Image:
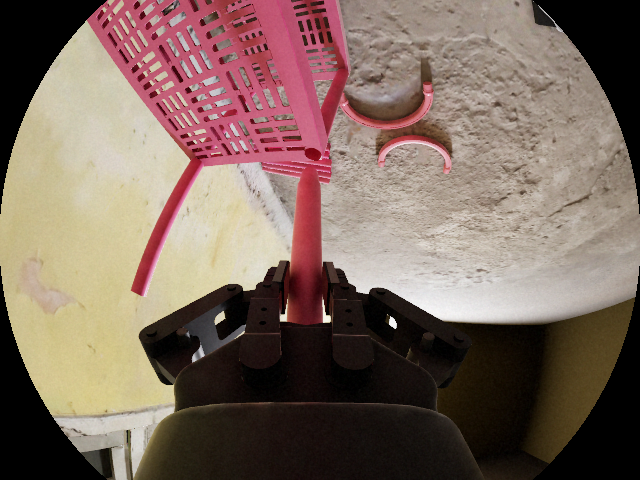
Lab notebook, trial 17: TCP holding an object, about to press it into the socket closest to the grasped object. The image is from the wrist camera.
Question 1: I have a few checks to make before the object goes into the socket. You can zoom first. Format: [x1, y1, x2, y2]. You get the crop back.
[260, 120, 380, 240]
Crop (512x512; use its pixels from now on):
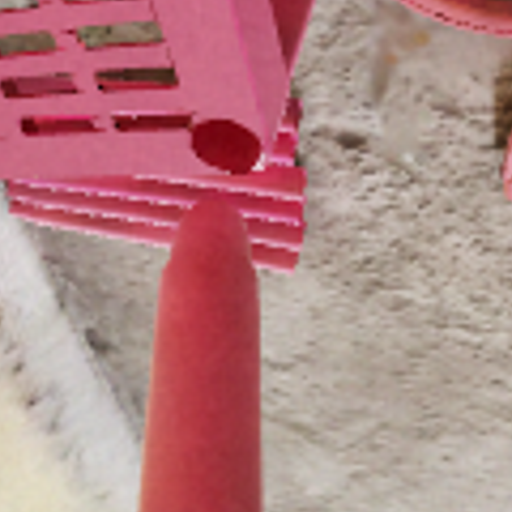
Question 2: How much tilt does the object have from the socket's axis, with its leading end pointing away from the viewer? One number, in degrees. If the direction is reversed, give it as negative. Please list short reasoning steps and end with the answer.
If it were straight, the object would be seen about 52° from end-on
It's seen about 35° from end-on
Its back end leans 52 - 35 = 17° toward the viewer, so its leading end points away from the viewer
Answer: 17
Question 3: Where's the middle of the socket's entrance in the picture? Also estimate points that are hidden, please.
(226, 145)
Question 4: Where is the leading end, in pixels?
(211, 228)
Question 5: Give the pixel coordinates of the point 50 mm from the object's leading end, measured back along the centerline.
(206, 354)
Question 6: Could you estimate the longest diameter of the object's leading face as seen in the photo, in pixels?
68 px
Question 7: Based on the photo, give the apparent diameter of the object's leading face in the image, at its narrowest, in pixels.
54 px
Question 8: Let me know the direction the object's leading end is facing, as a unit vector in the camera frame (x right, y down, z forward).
[-0.01, -0.79, 0.61]
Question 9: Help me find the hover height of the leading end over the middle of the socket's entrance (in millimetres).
30.8 mm
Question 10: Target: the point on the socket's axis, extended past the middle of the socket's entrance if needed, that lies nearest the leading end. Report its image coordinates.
(199, 224)
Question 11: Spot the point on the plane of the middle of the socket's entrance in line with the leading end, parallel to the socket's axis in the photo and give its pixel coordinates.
(238, 148)
